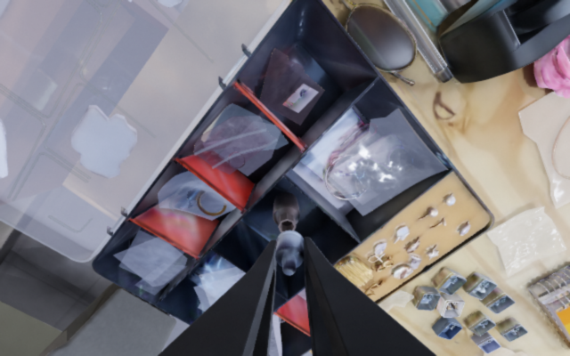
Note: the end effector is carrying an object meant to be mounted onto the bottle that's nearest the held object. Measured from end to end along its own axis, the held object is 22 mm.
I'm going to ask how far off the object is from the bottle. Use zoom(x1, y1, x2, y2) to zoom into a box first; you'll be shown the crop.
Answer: zoom(240, 190, 340, 290)
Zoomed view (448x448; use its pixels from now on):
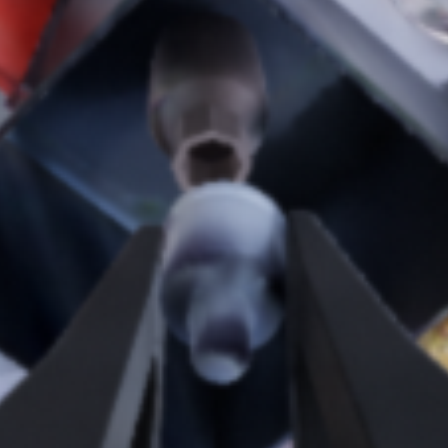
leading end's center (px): [226, 235]
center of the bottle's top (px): [211, 165]
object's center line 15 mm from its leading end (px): [223, 318]
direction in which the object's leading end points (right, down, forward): [0.05, -0.31, 0.95]
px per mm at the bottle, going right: 6.3
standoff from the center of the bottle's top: 22 mm
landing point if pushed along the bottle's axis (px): [221, 144]
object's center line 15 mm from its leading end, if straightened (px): [231, 320]
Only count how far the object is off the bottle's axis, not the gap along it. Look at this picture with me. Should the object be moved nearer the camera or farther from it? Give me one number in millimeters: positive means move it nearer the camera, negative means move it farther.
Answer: -4 mm
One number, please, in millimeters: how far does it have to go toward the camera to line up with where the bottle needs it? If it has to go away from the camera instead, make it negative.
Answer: -4 mm
